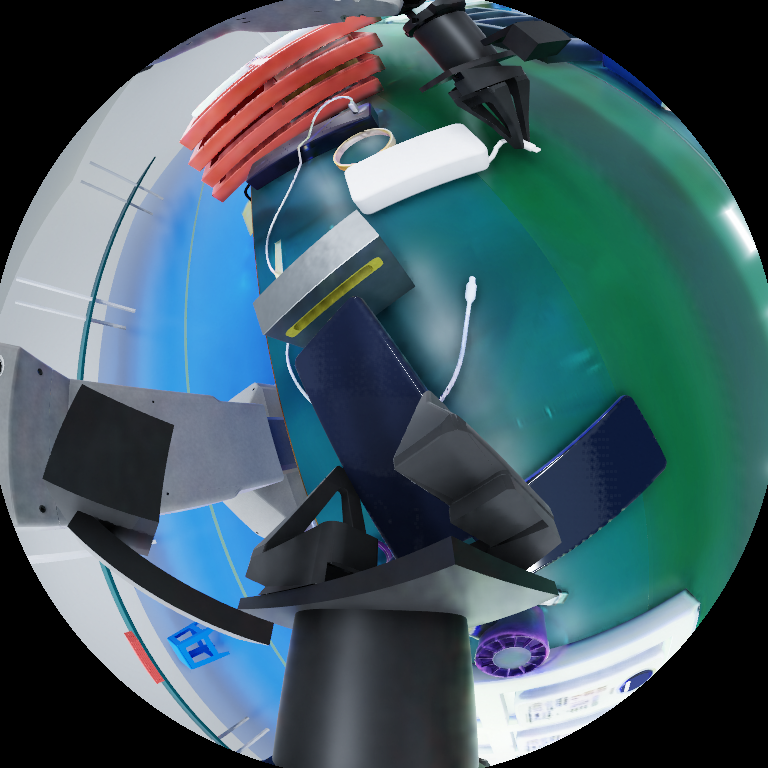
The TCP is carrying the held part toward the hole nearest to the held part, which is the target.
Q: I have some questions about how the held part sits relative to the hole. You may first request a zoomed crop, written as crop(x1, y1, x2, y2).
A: crop(130, 170, 510, 550)
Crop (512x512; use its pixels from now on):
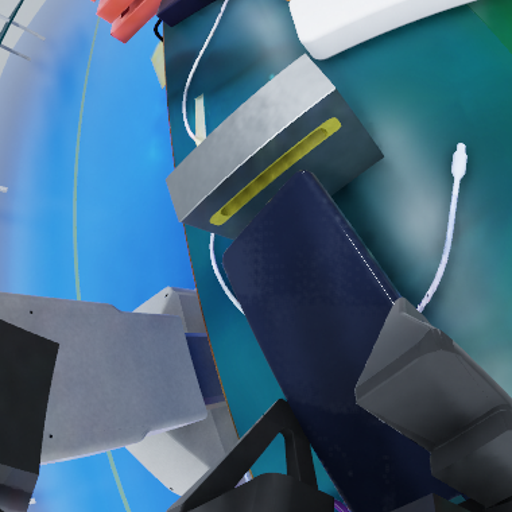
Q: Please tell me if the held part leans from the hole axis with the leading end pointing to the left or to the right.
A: left
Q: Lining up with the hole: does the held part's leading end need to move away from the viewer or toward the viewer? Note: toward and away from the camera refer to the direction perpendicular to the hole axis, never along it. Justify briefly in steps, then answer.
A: Leading end at (261, 214), hole at (271, 173)
Gap along the axis ≈ 15.0 mm
Pushed straight in, it lands at (251, 195)
Its miss has a component of 9.6 px away from the viewer
Scale that way ≈ 1.09 px/mm
Offset = 9.6 / 1.09 = 8.8 mm
Answer: toward
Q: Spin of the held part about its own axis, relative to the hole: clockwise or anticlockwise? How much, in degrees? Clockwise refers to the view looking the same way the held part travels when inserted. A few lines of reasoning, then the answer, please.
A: Across its leading end, its midline runs from (225, 256) to (303, 169)
Matched to the hole, that would run from (219, 254) to (307, 172)
So it's rolled about 7° anticlockwise
Answer: 7° anticlockwise
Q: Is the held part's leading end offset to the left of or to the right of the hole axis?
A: left
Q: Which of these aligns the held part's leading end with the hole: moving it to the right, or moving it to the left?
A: right
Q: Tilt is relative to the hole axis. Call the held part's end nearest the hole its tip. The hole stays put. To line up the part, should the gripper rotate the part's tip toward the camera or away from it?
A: Rotate the tip 6° toward the camera.
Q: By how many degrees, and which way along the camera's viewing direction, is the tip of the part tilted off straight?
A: 6° away from the camera
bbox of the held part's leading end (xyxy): [219, 166, 307, 257]
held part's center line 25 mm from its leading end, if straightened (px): (279, 251)
